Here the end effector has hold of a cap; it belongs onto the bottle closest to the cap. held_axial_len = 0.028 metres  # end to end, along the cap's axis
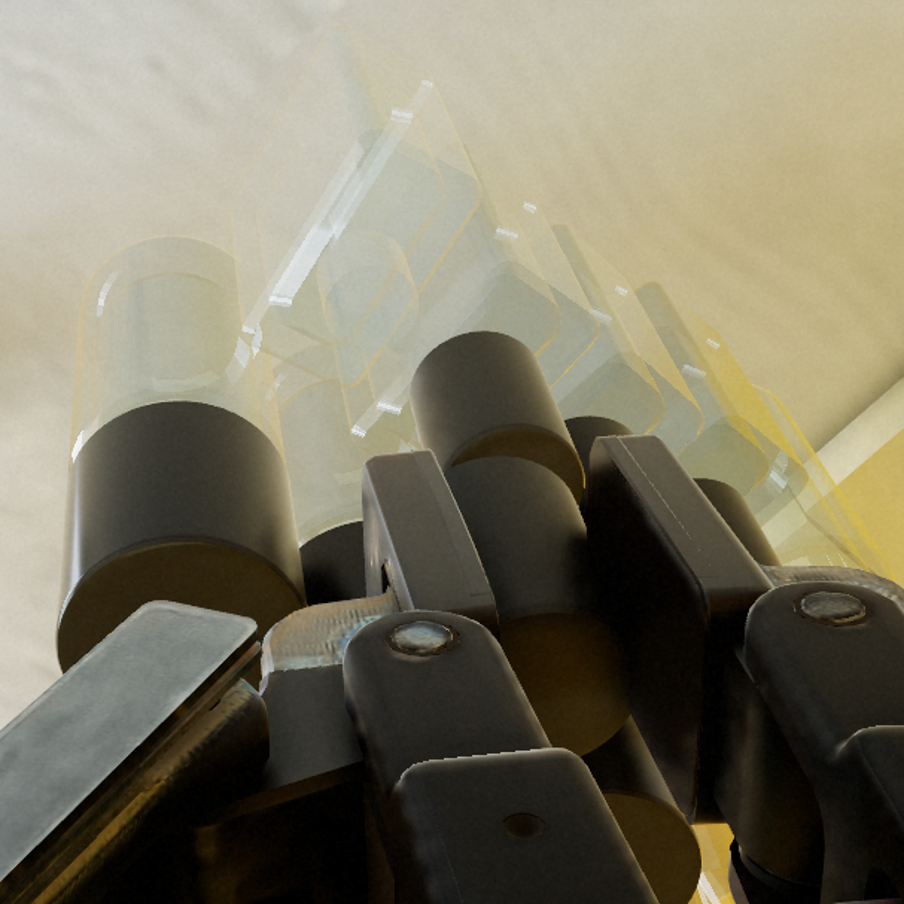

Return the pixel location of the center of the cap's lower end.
(490, 532)

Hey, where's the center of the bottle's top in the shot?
(371, 308)

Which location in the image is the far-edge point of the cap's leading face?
(509, 600)

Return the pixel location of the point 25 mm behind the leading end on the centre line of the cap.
(537, 677)

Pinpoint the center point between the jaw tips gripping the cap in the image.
(508, 532)

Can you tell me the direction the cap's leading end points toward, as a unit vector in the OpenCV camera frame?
[-0.04, -0.54, 0.84]

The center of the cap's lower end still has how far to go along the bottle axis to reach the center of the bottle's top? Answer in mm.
49 mm

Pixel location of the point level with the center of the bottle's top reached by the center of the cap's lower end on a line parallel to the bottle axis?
(425, 328)

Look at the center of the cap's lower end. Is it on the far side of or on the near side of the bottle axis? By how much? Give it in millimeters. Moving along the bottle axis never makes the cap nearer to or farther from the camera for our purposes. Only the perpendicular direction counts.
far side, 5 mm

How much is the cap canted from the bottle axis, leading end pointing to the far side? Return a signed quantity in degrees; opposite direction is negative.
0

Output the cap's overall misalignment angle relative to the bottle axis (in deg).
0°

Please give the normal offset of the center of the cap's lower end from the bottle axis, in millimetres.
8 mm
